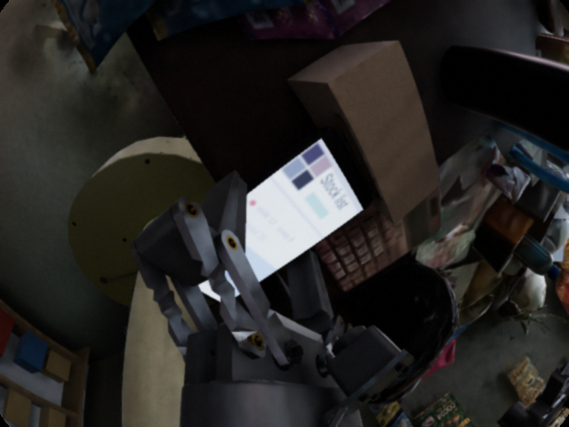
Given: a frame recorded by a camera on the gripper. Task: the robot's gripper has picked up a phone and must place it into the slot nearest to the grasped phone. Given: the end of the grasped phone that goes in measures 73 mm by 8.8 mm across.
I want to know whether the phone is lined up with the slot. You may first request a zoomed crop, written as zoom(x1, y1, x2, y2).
zoom(210, 50, 450, 290)
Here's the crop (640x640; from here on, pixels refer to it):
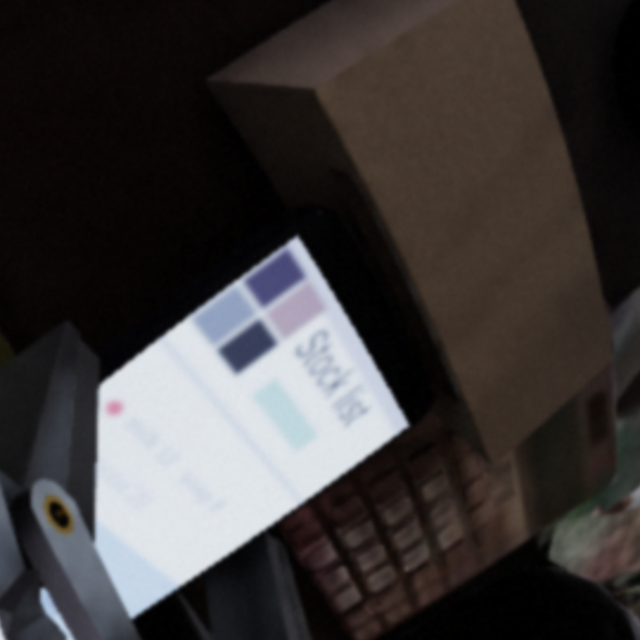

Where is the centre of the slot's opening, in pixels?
(404, 297)

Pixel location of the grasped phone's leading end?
(390, 306)

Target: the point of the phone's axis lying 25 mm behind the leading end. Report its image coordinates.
(311, 365)

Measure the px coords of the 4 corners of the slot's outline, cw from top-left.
(326, 164), (350, 173), (461, 407), (439, 389)

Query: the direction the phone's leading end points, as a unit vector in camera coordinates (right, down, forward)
[0.80, -0.59, -0.16]

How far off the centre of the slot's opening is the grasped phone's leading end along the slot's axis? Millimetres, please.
2 mm

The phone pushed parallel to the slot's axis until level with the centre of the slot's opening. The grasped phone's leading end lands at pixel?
(396, 302)

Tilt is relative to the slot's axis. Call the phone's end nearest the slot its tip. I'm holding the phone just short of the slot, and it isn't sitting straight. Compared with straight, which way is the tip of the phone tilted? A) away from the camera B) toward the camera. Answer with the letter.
B

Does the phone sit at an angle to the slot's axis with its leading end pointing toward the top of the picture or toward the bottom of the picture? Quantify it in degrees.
1° down

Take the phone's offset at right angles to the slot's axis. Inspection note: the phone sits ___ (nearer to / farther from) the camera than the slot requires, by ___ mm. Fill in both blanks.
Farther from, 8 mm
